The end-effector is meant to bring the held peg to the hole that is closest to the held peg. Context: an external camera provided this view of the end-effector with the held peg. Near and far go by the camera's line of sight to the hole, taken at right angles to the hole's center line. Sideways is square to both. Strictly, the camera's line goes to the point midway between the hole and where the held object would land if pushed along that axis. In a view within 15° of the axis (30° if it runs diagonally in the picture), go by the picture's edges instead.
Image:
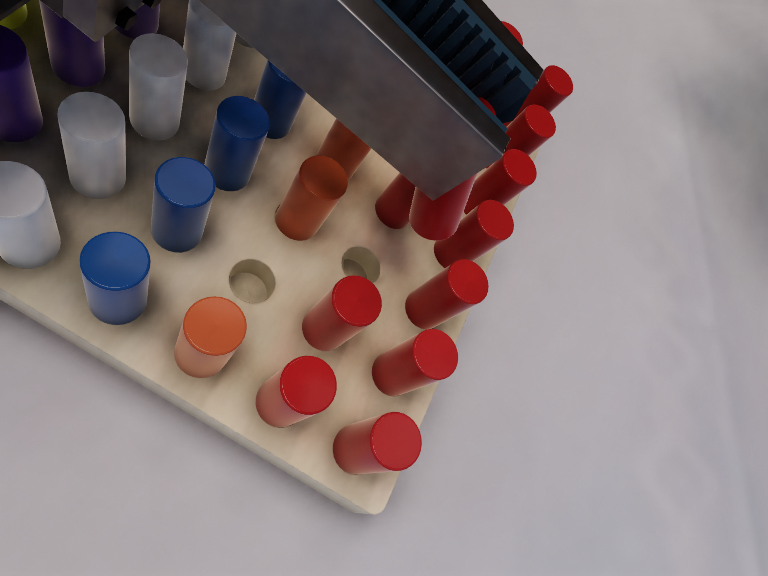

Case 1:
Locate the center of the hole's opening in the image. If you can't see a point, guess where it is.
[361, 265]

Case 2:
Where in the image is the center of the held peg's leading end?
[433, 221]

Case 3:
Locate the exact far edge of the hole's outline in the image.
[374, 253]

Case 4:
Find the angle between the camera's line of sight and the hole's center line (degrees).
31 degrees

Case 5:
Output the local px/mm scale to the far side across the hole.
2.5

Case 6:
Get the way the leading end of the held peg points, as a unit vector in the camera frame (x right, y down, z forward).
[-0.10, 0.50, 0.86]

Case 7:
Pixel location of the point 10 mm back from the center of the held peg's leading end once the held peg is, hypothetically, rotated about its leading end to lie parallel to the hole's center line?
[451, 205]

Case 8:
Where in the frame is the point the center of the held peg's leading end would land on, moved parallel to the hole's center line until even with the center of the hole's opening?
[384, 264]

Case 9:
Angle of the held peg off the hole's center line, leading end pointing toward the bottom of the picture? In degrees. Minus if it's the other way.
20

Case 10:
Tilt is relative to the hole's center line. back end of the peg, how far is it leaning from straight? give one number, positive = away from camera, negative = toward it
-6°

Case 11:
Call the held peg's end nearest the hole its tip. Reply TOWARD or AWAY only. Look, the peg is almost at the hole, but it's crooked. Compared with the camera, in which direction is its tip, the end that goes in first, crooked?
AWAY

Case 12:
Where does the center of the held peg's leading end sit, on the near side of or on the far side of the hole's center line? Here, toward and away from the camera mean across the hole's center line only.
Far side

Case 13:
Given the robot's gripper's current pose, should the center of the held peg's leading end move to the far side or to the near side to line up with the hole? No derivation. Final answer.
Near side

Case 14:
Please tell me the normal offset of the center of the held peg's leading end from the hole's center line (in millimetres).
8.7 mm
